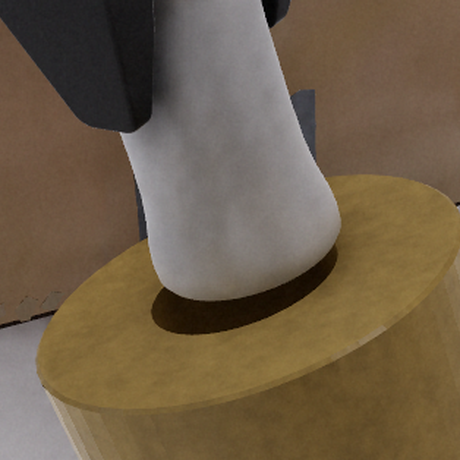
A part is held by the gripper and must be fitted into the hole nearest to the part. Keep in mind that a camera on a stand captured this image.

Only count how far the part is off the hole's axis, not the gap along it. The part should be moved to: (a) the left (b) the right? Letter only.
a
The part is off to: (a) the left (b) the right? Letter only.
b
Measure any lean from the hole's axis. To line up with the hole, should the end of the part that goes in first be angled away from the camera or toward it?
toward
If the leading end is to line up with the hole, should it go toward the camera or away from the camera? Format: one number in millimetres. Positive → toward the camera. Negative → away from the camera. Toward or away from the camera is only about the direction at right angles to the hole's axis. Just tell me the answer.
3.7
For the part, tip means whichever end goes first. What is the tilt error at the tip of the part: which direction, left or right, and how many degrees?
Left, 2°
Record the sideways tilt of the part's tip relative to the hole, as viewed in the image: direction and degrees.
Left, 2°
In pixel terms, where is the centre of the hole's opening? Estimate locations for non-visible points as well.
(243, 280)
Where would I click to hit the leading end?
(251, 253)
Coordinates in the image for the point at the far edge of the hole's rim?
(230, 244)
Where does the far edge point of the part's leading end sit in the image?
(236, 215)
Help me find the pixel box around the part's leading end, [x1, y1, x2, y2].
[160, 204, 343, 305]
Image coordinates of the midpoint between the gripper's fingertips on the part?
(189, 76)
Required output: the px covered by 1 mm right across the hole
6.4
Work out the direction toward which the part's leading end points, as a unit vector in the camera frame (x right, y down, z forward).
[0.26, 0.78, 0.57]
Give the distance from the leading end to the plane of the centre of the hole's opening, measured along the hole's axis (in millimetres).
2.4 mm
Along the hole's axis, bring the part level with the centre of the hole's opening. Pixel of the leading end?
(256, 265)
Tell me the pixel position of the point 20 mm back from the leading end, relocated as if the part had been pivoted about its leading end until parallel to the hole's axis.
(208, 138)
